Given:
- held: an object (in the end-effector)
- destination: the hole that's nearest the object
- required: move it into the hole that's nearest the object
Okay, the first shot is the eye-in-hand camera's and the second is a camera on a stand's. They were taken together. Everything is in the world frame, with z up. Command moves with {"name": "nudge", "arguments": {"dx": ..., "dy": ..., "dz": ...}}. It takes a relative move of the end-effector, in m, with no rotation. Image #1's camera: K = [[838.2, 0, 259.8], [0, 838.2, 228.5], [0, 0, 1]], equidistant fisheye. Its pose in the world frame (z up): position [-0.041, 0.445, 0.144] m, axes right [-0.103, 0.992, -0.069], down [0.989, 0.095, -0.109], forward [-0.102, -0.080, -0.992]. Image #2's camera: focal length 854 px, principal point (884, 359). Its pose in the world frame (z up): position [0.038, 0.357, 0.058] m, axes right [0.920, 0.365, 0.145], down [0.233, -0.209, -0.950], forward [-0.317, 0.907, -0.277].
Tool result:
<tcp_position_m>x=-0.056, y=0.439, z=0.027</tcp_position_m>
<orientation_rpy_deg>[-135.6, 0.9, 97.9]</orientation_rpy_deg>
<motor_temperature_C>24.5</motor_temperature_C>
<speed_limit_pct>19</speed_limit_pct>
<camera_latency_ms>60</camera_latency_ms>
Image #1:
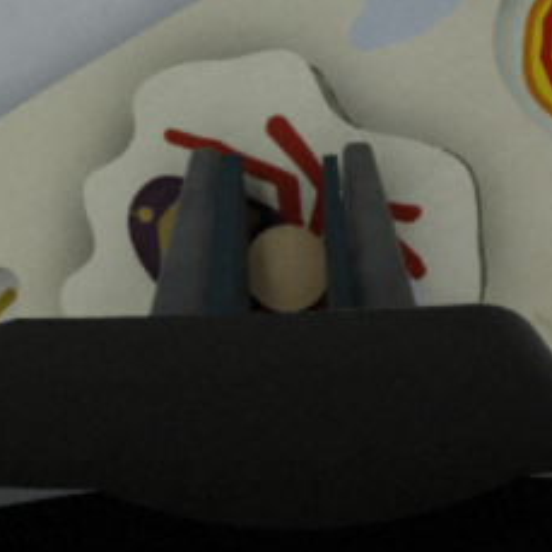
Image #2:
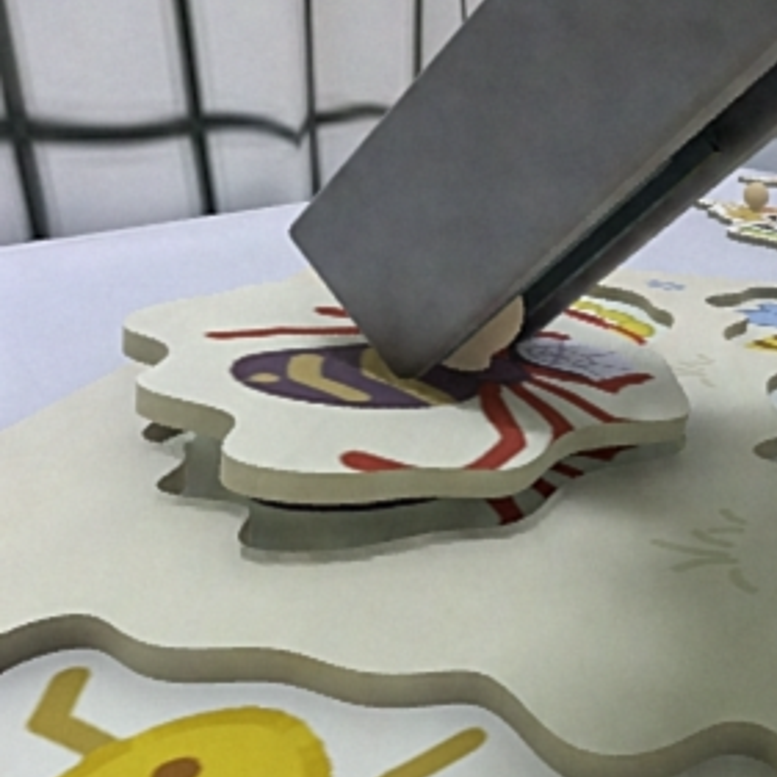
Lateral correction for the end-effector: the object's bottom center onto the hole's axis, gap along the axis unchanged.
{"name": "nudge", "arguments": {"dx": -0.002, "dy": 0.003, "dz": 0.000}}
